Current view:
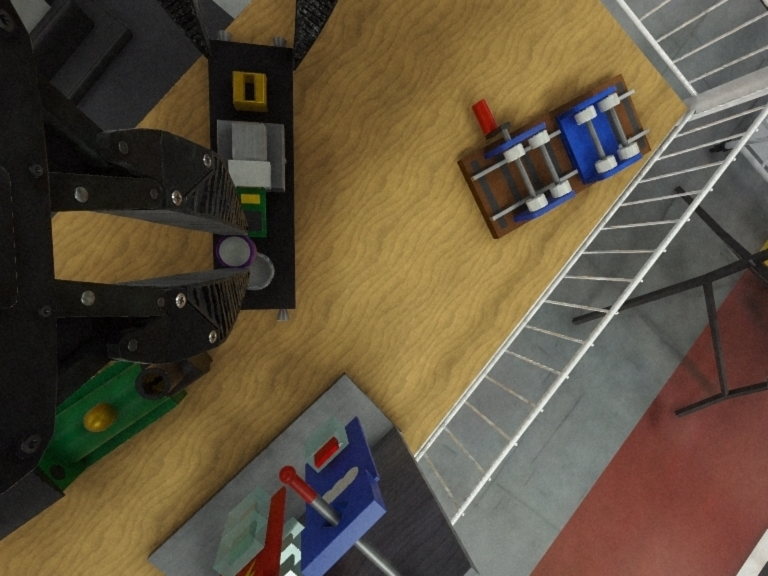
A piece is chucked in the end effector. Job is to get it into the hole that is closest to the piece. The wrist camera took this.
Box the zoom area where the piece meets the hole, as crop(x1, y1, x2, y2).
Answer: crop(180, 190, 290, 300)
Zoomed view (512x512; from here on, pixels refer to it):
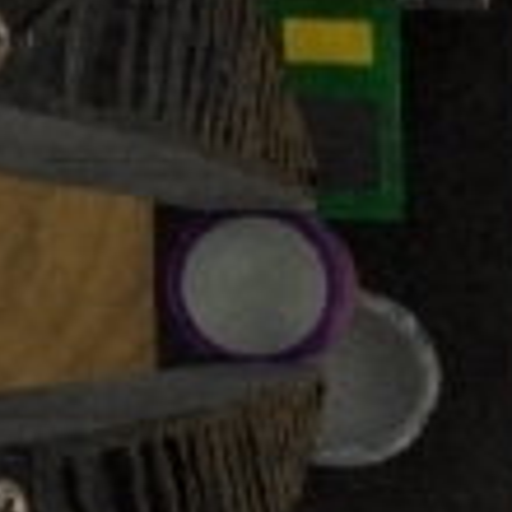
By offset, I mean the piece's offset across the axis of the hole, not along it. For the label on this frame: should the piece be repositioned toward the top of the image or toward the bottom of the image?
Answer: Bottom
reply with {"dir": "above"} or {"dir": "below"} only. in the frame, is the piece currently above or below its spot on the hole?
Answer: {"dir": "above"}
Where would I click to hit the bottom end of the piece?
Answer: [274, 287]
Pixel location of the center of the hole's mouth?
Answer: [343, 377]
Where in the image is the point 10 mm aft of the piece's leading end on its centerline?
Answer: [255, 286]
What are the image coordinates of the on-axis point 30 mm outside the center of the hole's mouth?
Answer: [311, 386]
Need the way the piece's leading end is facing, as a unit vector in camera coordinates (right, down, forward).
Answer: [-0.16, -0.08, 0.98]
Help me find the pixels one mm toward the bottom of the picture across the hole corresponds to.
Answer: 7.8
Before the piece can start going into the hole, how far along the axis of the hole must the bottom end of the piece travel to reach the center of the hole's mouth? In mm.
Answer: Hard to tell when looking along the axis: about 25 to 51 mm. A side view would settle it.
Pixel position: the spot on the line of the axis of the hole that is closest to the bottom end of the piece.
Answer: [310, 386]
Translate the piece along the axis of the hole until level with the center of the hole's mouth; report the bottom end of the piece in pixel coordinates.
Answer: [312, 290]
